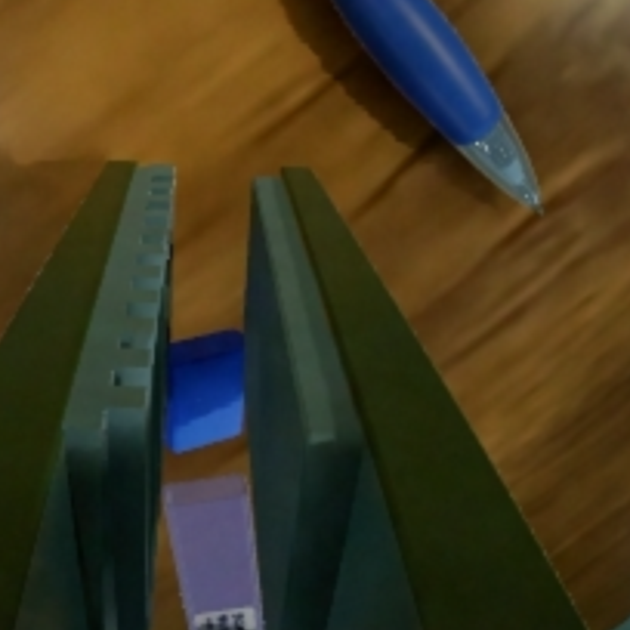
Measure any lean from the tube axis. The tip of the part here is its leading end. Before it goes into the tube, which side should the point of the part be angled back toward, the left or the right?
It should be angled back toward the right.

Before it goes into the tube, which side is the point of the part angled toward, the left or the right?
It's angled toward the left.

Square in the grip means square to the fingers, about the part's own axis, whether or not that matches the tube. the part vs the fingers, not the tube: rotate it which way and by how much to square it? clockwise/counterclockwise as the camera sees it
clockwise, 28°

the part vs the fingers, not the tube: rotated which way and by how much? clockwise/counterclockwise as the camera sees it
counterclockwise, 28°

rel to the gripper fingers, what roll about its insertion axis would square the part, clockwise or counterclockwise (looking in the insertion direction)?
clockwise

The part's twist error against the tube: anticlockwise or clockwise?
The twist error is anticlockwise.

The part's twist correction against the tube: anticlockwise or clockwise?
The twist correction is clockwise.

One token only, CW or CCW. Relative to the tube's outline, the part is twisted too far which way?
CCW
